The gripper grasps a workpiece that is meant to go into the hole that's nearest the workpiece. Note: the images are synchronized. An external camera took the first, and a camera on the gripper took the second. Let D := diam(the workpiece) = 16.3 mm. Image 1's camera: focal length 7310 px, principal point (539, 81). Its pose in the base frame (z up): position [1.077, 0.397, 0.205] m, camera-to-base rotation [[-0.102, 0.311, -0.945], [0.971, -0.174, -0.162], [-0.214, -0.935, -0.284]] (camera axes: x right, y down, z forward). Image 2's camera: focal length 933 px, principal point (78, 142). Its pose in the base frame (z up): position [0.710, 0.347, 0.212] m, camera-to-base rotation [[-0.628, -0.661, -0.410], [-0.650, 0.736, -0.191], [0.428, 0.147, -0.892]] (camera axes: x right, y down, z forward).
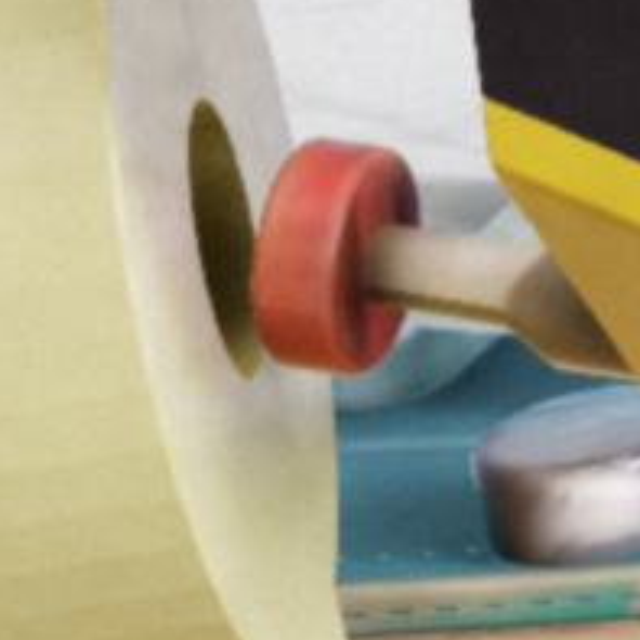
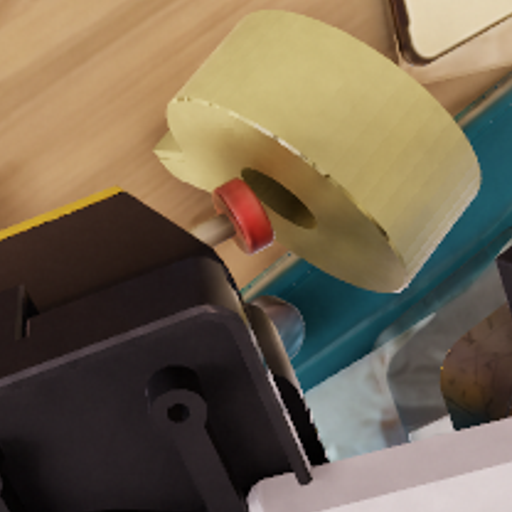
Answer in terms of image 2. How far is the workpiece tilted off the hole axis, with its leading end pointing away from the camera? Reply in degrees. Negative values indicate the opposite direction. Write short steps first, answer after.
If it were straight, the workpiece would be seen about 75° from end-on
It's seen about 77° from end-on
Its tail end leans 77 - 75 = 2° further from the camera, so its leading end points nearer to the camera
=> -2

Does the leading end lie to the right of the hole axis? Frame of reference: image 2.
no

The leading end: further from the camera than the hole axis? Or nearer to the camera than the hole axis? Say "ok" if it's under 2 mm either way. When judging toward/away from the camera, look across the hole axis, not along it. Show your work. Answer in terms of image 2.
Image 2: leading end at (255, 209), hole at (278, 198)
Image 1: leading end at (295, 249), hole at (226, 239)
Let g be the gap along the axis, d the offset away from image 2's camera, and s the offset to the right in image 2
s ≈ -2.3 mm
In image 2 it looks 4.8 mm out along the axis: 0.96 g + 0.28 d = 4.8
In image 1 it looks 1.6 mm across the axis (down is positive): 0.59 d - 0.81 s = 1.6
Solving: g = 5.1 mm, d = -0.4 mm
=> ok

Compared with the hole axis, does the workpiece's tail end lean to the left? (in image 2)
yes
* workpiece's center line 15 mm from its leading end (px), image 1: (490, 281)
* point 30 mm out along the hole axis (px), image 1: (637, 165)
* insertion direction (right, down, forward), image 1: [-0.97, 0.17, 0.16]
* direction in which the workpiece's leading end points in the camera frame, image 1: [-0.92, -0.14, 0.36]
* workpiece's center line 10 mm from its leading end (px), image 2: (215, 231)
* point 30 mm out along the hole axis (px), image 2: (192, 305)
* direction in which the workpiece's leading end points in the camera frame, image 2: [0.88, -0.46, 0.09]
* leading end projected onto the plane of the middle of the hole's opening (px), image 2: (270, 191)
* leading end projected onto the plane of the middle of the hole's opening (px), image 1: (225, 262)
